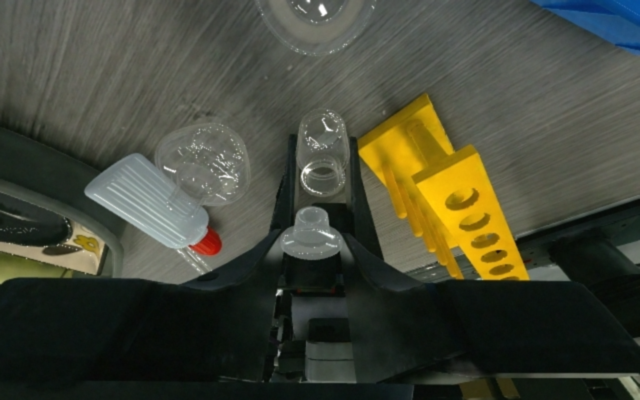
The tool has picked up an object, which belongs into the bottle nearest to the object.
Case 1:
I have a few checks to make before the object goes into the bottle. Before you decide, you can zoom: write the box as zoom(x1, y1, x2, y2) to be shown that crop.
zoom(250, 120, 390, 260)
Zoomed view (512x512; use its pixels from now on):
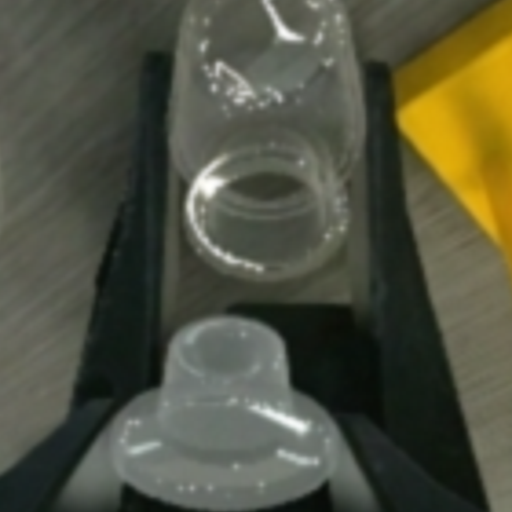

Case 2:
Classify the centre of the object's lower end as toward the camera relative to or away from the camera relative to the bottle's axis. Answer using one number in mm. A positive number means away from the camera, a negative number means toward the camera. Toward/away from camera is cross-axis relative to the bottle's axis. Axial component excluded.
9.7

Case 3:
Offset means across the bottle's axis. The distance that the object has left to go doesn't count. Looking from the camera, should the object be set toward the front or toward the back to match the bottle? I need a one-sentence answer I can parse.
It should be set toward the front.

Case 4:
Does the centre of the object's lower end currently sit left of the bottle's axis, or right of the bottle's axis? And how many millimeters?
Left, 7.1 mm

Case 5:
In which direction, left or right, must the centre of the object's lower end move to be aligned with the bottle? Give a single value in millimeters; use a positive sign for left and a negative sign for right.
-7.1

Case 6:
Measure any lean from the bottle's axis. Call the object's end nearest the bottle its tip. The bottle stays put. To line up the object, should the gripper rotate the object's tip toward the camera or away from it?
Rotate the tip 5° away from the camera.

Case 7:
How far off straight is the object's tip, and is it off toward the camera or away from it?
5°, toward the camera

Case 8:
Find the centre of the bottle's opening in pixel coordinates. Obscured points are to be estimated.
(266, 223)

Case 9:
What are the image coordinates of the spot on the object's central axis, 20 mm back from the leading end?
(224, 447)

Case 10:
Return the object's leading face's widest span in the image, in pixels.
117 px

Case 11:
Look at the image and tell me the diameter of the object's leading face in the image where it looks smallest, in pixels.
70 px

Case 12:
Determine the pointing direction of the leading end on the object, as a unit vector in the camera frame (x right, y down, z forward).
[0.00, -0.76, 0.66]

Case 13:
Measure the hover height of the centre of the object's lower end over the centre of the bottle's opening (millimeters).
25.7 mm

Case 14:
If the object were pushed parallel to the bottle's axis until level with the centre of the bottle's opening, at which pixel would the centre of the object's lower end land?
(230, 259)

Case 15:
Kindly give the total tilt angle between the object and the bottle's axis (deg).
5°
